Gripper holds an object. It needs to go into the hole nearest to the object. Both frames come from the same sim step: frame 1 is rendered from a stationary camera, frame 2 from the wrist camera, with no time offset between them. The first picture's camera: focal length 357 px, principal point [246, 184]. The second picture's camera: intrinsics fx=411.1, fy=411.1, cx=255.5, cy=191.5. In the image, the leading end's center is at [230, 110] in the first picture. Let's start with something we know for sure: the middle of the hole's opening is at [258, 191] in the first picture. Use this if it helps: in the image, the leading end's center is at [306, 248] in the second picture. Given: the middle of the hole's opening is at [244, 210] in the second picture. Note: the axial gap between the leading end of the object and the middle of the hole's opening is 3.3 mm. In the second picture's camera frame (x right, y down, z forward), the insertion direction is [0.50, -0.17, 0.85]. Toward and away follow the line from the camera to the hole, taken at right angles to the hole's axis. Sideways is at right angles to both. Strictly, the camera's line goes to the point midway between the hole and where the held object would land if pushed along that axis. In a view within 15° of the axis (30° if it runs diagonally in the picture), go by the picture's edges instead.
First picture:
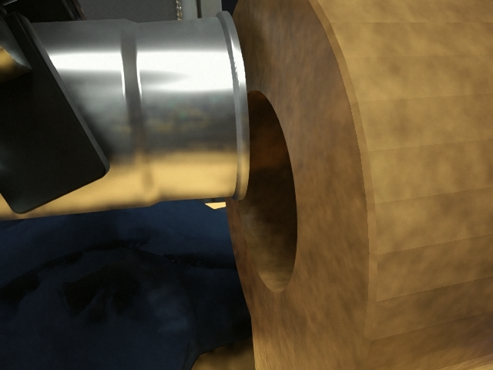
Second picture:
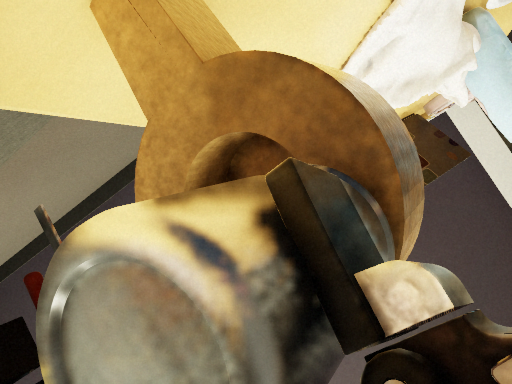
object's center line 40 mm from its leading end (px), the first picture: [100, 120]
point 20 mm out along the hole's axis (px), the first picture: [190, 199]
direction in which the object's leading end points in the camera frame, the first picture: [0.98, -0.11, 0.17]
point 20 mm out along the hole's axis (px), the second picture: [213, 222]
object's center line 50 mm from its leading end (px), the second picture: [232, 298]
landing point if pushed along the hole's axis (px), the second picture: [310, 245]
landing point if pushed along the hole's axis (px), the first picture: [240, 110]

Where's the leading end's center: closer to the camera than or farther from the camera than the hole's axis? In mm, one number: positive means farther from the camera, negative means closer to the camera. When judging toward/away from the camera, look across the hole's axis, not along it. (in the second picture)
-17.6

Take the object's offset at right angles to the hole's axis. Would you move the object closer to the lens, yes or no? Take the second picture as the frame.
No

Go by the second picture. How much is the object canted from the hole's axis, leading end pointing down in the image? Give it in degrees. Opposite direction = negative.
1

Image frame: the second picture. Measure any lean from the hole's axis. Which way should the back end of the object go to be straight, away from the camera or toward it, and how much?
Away from the camera, 4 degrees.

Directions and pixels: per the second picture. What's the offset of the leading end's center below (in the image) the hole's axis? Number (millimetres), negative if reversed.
22.2

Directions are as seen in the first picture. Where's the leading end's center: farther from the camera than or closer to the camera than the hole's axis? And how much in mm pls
farther, 12.4 mm

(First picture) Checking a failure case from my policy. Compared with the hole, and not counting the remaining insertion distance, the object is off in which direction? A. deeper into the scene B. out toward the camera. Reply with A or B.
A
